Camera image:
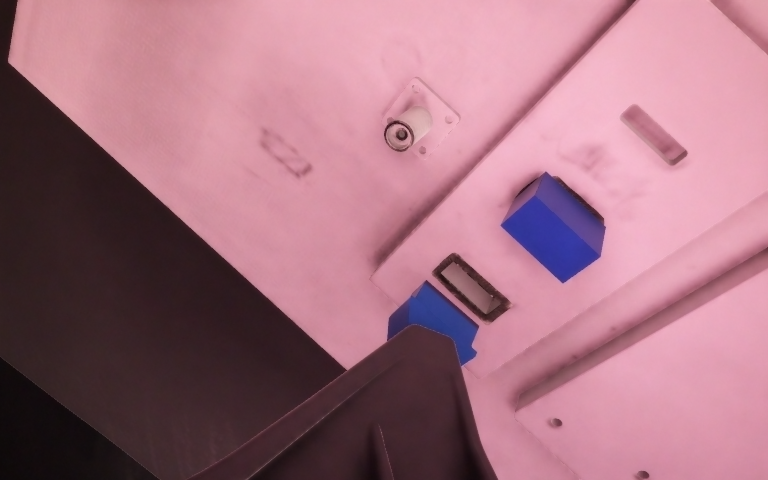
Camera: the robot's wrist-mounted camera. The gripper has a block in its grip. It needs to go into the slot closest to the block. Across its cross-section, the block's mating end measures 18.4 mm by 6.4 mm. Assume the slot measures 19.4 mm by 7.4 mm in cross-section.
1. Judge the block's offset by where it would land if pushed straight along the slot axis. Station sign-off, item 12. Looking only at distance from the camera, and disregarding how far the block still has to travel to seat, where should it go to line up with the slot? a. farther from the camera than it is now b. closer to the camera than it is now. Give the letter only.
a
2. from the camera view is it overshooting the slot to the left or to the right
to the left
